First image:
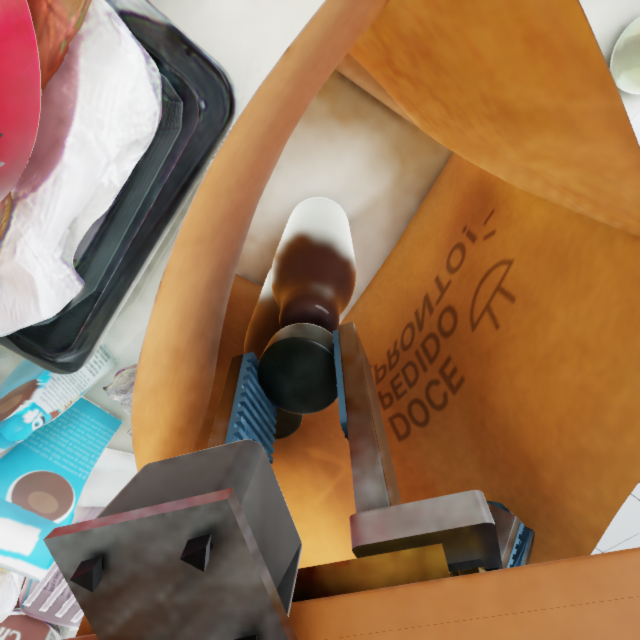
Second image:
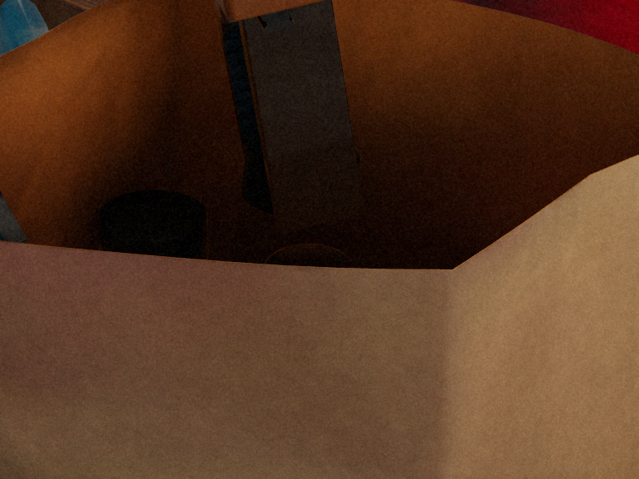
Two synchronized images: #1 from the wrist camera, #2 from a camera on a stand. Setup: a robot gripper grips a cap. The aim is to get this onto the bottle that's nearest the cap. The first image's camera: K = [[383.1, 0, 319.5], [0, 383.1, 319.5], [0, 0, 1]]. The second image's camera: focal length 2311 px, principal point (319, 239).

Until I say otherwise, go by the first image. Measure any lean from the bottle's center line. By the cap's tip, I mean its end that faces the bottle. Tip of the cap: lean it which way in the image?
Left
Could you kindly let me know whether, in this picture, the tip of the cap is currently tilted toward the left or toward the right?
The tip is tilted toward the right.
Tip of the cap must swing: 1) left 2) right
1
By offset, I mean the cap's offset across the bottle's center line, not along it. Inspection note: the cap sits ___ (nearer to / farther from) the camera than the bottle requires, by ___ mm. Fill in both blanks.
Farther from, 3.2 mm
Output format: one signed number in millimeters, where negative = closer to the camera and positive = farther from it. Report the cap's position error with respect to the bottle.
3.2
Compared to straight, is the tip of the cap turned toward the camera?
No
